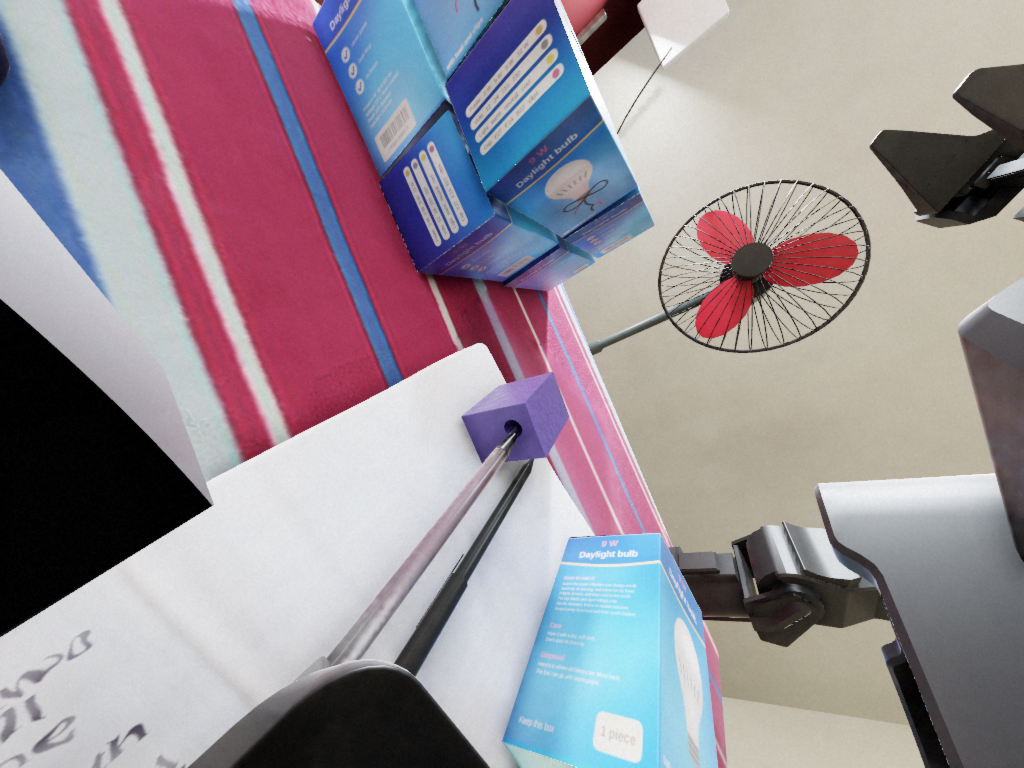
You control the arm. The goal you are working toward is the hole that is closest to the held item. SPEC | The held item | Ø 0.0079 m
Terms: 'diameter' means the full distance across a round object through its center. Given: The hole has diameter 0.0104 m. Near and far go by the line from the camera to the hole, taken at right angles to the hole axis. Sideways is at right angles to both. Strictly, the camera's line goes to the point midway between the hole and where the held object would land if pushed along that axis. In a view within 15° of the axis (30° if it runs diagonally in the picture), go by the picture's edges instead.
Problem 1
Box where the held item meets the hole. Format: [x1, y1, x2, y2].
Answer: [450, 390, 550, 490]
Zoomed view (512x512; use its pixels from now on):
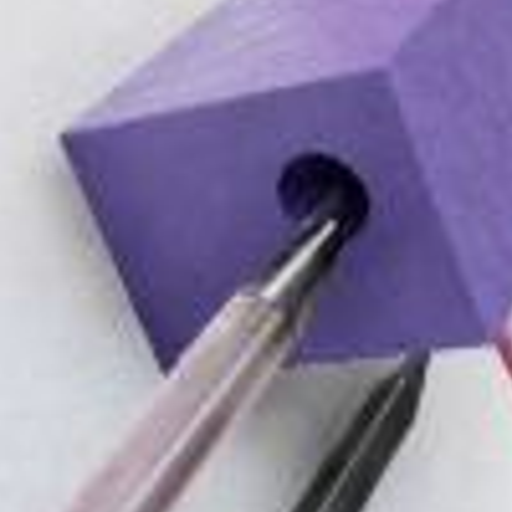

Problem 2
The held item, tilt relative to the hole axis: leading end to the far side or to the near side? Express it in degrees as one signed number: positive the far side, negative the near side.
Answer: -4

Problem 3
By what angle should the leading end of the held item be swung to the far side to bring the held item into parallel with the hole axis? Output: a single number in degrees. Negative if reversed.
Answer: 4

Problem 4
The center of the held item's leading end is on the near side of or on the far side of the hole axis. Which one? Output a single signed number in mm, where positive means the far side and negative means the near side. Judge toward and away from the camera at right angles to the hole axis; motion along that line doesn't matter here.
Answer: 2
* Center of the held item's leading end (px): (331, 230)
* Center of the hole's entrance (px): (323, 198)
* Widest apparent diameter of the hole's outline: 101 px
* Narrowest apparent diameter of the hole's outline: 79 px
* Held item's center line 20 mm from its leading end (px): (242, 346)
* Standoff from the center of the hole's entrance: 1 mm
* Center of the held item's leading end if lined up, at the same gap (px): (320, 202)
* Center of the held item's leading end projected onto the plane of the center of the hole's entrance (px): (334, 226)
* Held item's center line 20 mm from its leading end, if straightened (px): (245, 336)
